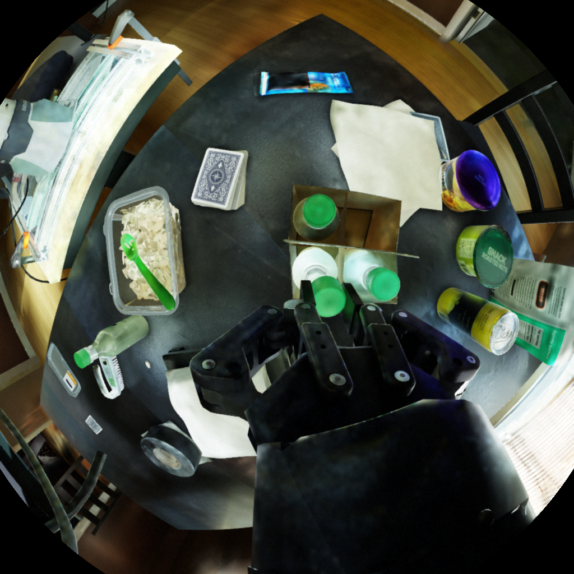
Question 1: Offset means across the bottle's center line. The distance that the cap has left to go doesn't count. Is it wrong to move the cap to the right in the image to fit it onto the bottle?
Yes
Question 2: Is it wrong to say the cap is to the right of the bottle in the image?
No
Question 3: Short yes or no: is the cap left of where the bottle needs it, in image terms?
No
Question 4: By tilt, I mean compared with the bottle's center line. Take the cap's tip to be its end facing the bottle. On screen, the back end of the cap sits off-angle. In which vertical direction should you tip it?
Up
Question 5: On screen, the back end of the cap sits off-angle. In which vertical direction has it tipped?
Down
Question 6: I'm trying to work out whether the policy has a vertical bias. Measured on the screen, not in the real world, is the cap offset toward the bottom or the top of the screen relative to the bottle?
Bottom
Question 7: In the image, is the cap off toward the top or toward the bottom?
Bottom
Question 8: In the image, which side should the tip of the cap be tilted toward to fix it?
Right
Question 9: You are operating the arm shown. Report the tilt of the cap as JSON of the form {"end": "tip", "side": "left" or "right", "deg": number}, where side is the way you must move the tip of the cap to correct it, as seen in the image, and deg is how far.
{"end": "tip", "side": "right", "deg": 5.5}
